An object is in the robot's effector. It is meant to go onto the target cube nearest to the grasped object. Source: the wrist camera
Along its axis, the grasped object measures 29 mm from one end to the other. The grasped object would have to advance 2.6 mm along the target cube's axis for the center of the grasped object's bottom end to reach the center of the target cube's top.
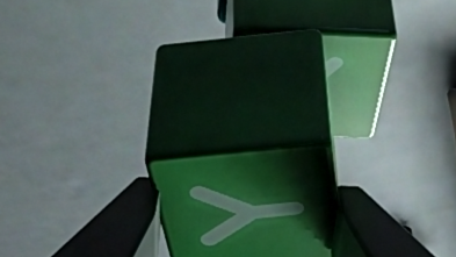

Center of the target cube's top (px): (308, 88)
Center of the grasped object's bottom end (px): (248, 98)
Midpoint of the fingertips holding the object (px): (256, 197)
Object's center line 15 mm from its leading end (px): (248, 154)
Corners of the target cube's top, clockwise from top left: (232, 27), (400, 34), (375, 141), (224, 137)
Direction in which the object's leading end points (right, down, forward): [-0.05, -0.65, 0.76]
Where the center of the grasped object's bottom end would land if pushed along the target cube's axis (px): (248, 87)

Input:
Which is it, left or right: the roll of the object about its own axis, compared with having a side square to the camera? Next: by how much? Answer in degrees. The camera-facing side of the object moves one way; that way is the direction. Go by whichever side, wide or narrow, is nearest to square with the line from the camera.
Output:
7° left

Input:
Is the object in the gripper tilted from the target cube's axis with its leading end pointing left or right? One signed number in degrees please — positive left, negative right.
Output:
0

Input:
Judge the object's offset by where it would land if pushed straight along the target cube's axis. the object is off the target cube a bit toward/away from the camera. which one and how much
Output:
toward, 0.8 mm

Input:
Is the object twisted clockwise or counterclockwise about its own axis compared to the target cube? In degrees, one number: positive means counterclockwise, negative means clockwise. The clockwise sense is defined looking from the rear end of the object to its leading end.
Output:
11

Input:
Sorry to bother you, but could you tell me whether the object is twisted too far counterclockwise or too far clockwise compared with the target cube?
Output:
Counterclockwise

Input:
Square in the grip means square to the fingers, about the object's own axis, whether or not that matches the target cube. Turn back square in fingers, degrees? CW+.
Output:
+11°

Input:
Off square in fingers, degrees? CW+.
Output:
-11°

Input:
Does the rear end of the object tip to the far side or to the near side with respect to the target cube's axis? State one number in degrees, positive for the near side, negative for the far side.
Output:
8
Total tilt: 8°
